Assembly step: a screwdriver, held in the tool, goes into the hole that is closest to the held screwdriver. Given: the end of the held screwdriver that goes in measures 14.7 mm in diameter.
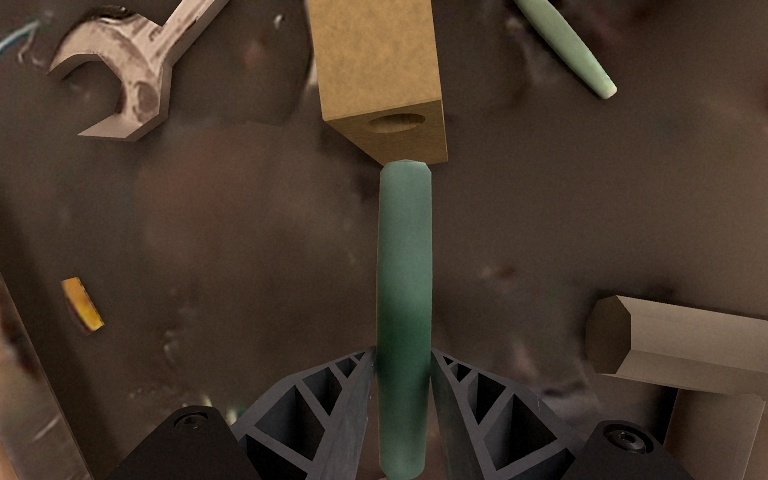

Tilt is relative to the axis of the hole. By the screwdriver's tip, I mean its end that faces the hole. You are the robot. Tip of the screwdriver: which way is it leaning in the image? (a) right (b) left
a
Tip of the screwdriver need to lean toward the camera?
No
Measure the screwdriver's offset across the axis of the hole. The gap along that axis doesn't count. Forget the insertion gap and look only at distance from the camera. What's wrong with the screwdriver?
Too far from the camera.
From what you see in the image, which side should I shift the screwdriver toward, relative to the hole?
The left
